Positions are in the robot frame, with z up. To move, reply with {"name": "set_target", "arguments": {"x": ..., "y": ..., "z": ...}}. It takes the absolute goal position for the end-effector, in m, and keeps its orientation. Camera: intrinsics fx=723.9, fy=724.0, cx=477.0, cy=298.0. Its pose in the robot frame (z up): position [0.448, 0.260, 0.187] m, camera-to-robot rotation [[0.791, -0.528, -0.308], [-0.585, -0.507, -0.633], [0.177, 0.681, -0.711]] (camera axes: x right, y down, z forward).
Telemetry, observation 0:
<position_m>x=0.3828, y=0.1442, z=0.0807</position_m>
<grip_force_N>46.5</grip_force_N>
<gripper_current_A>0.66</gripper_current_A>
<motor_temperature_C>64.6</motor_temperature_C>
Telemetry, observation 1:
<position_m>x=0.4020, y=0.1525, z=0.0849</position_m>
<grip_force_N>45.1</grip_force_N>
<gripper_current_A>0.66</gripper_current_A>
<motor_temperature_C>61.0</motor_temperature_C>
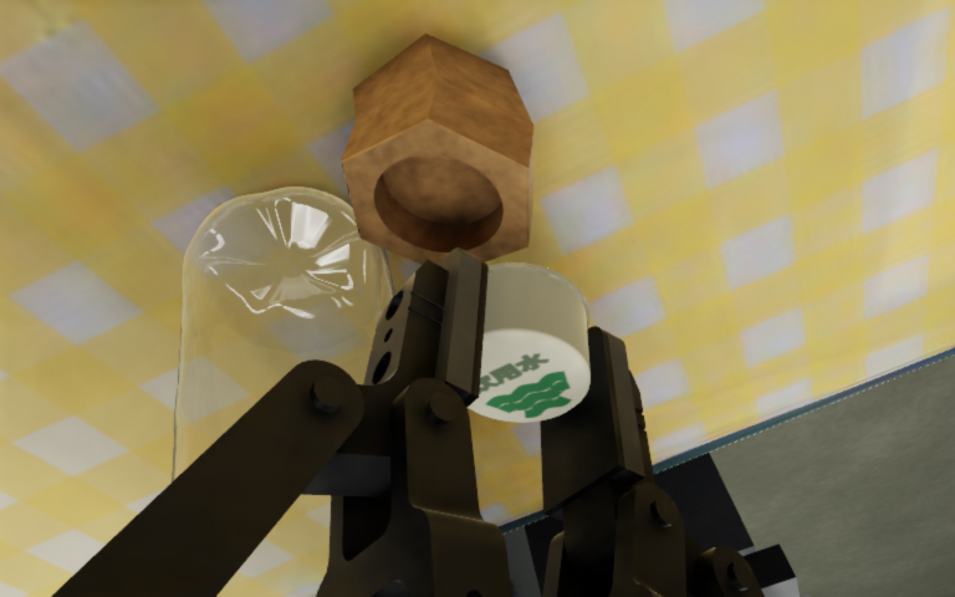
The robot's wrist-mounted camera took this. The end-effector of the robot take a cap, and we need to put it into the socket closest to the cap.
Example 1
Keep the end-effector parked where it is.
{"name": "set_target", "arguments": {"x": 0.4020, "y": 0.1525, "z": 0.0849}}
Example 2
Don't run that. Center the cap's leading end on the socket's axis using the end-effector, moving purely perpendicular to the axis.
{"name": "set_target", "arguments": {"x": 0.3853, "y": 0.1660, "z": 0.0783}}
